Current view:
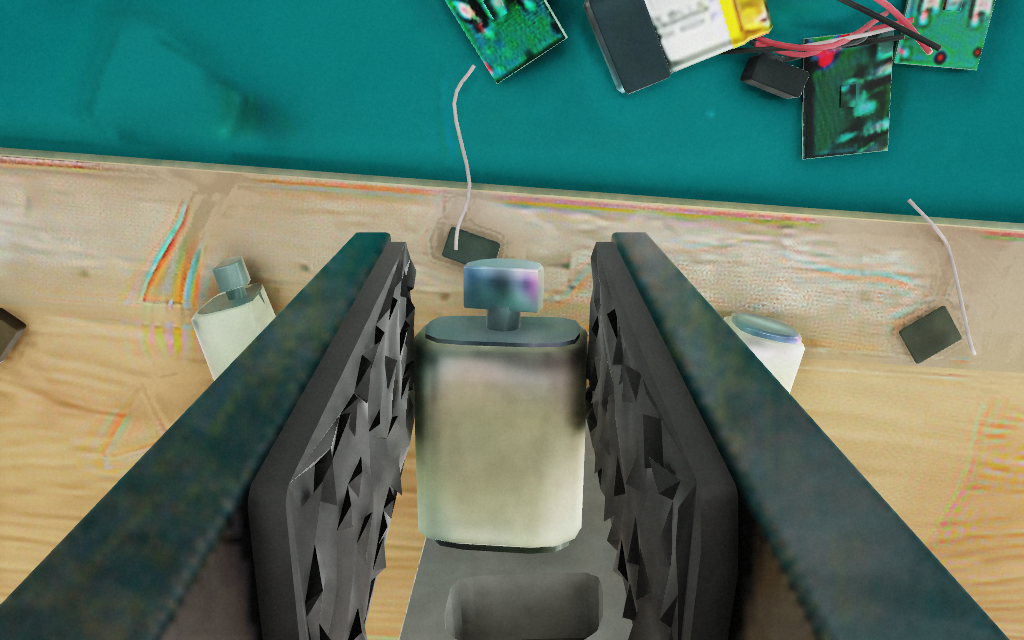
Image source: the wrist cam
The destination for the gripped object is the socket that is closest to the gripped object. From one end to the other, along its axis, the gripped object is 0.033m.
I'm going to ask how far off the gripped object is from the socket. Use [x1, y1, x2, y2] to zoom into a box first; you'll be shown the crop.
[290, 130, 800, 640]
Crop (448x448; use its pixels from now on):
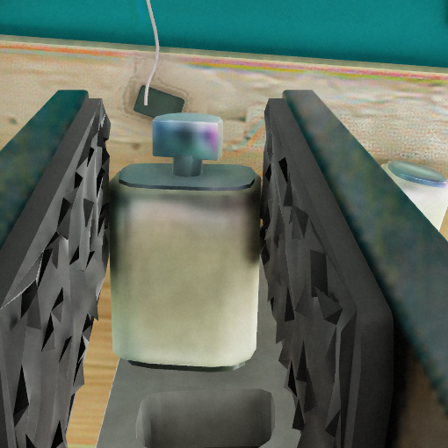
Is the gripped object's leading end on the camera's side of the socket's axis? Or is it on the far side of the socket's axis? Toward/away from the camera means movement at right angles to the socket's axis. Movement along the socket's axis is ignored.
Camera's side
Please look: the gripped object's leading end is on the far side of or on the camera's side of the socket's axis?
Camera's side
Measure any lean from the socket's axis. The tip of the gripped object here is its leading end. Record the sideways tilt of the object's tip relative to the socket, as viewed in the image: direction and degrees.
Left, 3°
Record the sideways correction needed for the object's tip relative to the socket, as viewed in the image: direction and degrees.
Right, 3°
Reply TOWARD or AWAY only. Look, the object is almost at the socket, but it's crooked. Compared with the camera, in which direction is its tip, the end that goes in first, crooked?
TOWARD
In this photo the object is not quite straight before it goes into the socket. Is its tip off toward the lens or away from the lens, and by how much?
Toward the lens, 4°
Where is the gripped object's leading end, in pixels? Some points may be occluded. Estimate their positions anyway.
[185, 351]
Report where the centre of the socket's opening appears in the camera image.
[205, 418]
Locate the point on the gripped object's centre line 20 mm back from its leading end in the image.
[186, 218]
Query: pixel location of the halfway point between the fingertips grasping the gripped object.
[185, 176]
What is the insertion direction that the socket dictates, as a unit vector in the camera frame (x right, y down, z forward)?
[0.05, 0.94, 0.33]
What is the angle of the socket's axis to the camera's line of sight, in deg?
50°
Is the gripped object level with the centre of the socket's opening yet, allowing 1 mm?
No
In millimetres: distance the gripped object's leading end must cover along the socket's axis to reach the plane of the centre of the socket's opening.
15.0 mm
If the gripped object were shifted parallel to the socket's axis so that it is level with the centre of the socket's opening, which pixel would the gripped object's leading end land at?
[190, 437]
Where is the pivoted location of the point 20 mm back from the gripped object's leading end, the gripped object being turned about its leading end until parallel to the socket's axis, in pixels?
[177, 222]
